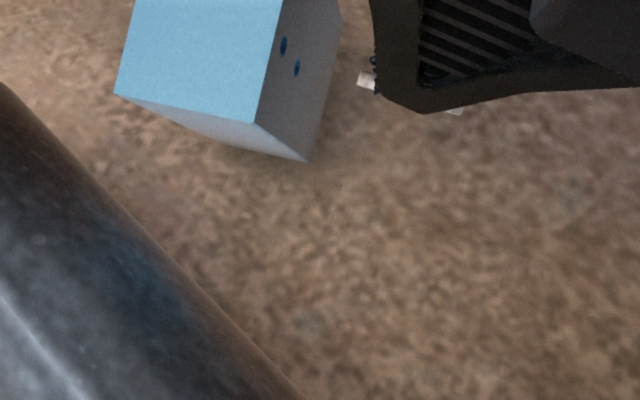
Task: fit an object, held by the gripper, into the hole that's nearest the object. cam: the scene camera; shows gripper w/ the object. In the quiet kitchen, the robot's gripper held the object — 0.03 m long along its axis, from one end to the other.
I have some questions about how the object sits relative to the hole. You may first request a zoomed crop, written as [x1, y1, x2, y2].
[260, 0, 400, 140]
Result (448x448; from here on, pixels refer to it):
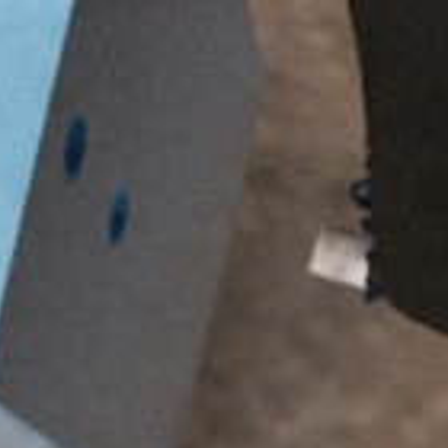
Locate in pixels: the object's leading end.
(314, 245)
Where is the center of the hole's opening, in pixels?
(119, 217)
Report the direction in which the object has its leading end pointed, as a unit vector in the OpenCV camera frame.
[-0.96, -0.29, 0.00]
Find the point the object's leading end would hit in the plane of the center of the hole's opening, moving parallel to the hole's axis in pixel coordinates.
(126, 209)
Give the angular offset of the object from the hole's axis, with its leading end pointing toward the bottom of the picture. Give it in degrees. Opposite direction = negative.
-5.4
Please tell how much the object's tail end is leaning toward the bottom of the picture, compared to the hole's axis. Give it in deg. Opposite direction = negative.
5.4
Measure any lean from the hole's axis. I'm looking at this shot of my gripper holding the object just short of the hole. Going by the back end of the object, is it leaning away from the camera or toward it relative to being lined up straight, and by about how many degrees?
Away from the camera, 7.5°
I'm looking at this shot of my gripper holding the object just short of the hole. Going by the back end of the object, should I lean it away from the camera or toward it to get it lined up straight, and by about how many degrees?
Toward the camera, 7.5°
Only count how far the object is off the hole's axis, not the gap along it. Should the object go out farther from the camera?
No
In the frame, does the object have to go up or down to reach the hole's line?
It has to go down in the frame.
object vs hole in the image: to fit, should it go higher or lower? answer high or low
low
